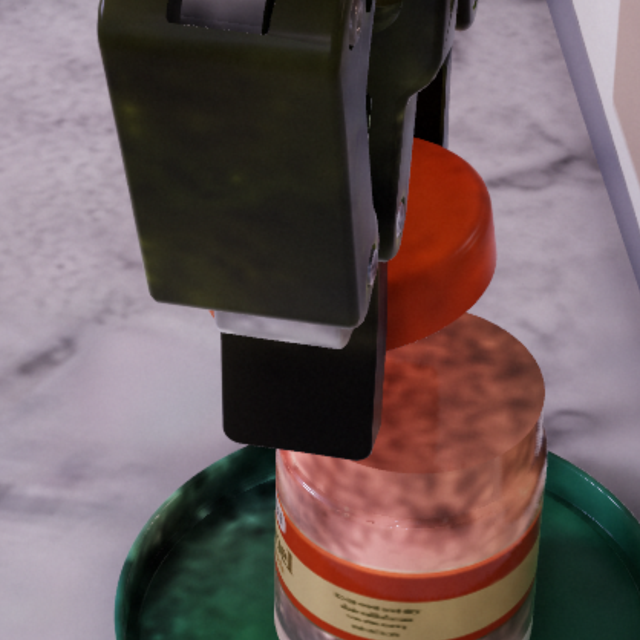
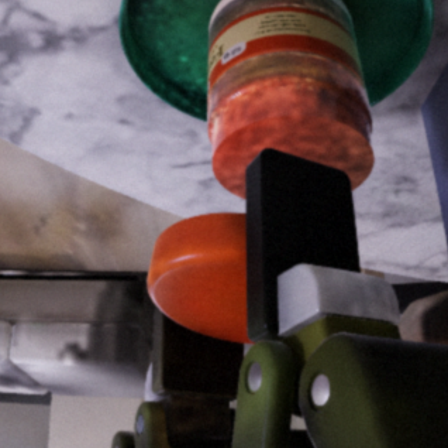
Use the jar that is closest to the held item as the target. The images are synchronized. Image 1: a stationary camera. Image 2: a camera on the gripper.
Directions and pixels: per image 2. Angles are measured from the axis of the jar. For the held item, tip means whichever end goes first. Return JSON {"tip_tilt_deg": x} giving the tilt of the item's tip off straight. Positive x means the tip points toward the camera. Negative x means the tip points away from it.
{"tip_tilt_deg": -5}
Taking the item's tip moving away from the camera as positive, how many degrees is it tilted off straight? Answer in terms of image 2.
5°
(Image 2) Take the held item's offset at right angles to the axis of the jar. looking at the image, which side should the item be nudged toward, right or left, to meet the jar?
right
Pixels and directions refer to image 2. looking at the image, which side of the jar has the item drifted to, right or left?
left
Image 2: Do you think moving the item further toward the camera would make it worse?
No
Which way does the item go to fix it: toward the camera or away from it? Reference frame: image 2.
Toward the camera, 1 mm.
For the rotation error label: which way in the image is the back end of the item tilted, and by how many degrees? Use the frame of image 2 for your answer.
Left, 7°
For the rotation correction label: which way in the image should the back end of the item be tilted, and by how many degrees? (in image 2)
Right, 7°
